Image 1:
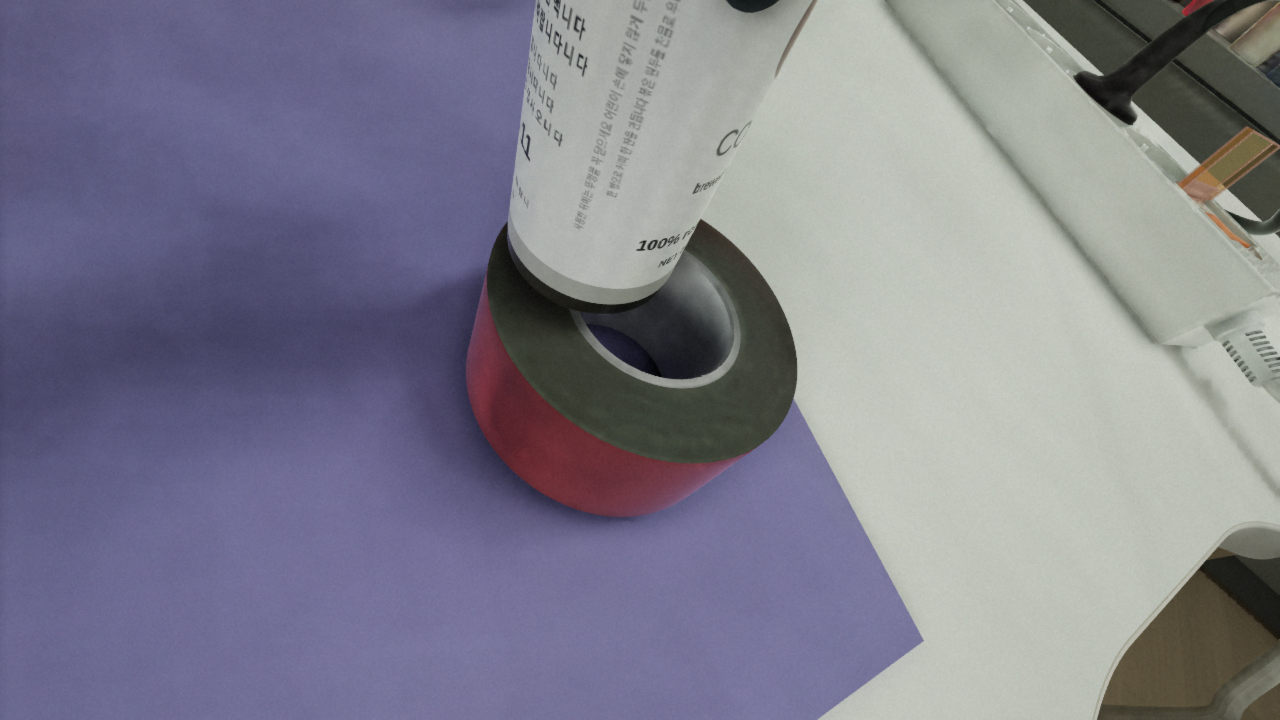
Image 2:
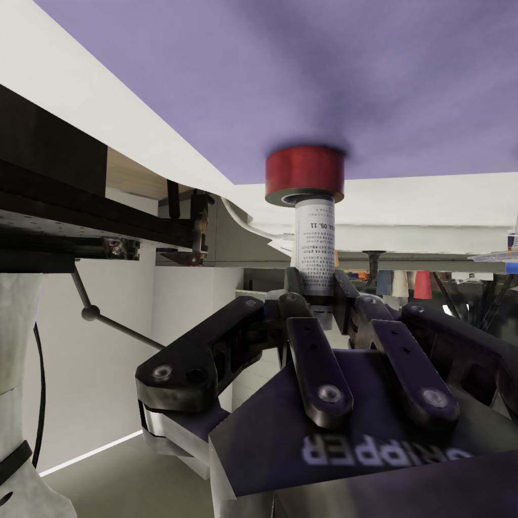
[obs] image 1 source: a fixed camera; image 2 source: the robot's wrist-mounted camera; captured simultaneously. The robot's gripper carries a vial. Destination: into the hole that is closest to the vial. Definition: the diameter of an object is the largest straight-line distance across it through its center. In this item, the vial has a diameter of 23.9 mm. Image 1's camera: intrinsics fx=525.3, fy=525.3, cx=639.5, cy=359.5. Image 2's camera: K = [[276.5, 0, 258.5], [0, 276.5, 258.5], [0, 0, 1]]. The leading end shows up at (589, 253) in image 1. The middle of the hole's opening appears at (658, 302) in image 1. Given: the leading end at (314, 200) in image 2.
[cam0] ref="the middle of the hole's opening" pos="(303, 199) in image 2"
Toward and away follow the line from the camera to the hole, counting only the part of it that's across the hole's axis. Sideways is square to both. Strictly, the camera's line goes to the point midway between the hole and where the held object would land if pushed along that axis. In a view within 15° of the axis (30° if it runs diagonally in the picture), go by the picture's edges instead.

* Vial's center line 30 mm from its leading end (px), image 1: (654, 52)
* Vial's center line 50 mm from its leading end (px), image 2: (314, 280)
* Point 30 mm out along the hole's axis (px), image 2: (302, 244)
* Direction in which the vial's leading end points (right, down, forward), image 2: [0.04, -0.99, 0.14]
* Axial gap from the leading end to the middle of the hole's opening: 3 mm
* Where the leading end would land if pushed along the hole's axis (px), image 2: (314, 195)
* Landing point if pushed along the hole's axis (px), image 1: (582, 266)
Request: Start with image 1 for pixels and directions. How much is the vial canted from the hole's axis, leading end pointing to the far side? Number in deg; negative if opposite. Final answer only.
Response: +4
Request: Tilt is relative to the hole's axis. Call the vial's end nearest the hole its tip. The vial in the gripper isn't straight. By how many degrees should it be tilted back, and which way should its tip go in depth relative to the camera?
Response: 4°, tip toward the camera
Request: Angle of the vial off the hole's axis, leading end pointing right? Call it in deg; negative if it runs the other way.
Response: +5
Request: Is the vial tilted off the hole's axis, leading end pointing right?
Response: Yes
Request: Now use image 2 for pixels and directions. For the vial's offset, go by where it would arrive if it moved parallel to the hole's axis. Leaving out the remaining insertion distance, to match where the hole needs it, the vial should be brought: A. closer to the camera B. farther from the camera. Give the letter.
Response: B
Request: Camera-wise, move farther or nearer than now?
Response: Farther
